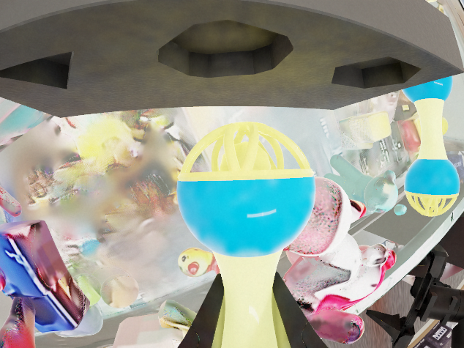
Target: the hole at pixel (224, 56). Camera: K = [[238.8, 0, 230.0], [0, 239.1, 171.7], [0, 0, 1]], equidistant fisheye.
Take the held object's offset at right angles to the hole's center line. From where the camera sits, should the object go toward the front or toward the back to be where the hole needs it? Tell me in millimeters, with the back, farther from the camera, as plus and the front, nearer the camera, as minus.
-26.7 mm

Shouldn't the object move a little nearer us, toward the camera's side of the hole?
Yes

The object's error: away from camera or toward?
Away from the camera.

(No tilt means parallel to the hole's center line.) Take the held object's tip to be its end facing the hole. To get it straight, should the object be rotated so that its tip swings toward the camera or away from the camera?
Toward the camera

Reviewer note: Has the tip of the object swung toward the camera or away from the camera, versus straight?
The tip has swung 4.0° away from the camera.

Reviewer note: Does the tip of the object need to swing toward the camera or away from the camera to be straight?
The tip needs to swing 4.0° toward the camera.

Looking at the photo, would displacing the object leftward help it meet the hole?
Yes

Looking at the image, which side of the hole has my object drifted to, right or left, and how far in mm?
Right, 6.5 mm

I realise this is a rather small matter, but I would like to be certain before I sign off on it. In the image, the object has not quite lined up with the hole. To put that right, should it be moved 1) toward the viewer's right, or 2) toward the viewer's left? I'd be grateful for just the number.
2
